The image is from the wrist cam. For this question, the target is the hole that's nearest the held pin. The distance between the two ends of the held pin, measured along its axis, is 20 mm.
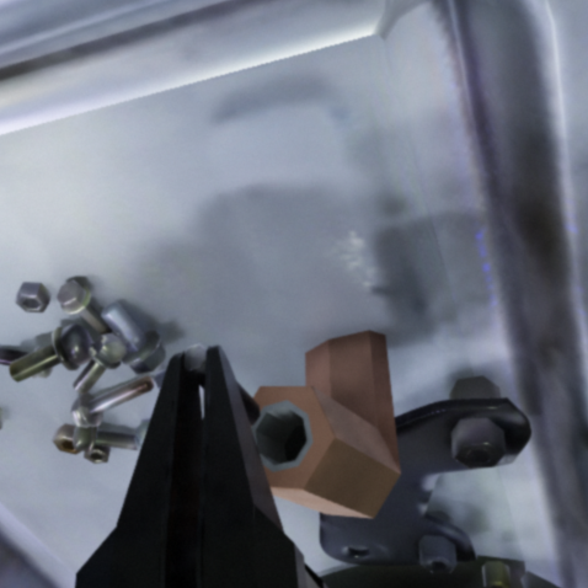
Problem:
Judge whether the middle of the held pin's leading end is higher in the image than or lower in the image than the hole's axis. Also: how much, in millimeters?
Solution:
0.7 mm higher
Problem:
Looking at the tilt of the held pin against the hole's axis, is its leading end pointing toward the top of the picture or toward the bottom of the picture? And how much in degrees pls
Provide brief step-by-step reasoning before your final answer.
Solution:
Leading end at (248, 414)
10 mm back along its center line: (222, 387)
If it were straight, that would be at (219, 399)
The difference has a component of 12.6 px toward the top of the picture
At about 6.38 px/mm, that's 12.6 / 6.38 = 2.0 mm
Its rear end leans asin(2.0 / 10) = 12° that way, so its leading end points toward the bottom of the picture
Answer: 12 degrees down
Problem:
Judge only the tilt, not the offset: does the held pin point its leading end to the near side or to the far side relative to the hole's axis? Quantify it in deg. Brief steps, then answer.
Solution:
Leading end at (248, 414)
10 mm back along its center line: (222, 387)
If it were straight, that would be at (219, 399)
The difference has a component of 4.2 px to the far side
At about 5.31 px/mm, that's 4.2 / 5.31 = 0.8 mm
Its rear end leans asin(0.8 / 10) = 5° that way, so its leading end points to the near side
Answer: 5 degrees to the near side
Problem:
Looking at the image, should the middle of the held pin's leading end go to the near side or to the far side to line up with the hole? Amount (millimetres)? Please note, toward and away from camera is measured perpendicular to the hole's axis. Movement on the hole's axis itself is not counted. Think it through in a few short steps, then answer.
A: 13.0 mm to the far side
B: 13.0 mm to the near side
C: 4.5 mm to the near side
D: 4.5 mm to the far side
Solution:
Leading end at (248, 414), hole at (280, 435)
Gap along the axis ≈ 4.9 mm
Pushed straight in, it lands at (261, 421)
Its miss has a component of 23.5 px to the far side
Scale that way ≈ 5.22 px/mm
Offset = 23.5 / 5.22 = 4.5 mm
Answer: C
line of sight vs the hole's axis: 28 degrees
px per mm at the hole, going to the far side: 5.3
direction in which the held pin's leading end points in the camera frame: [0.45, 0.60, 0.66]
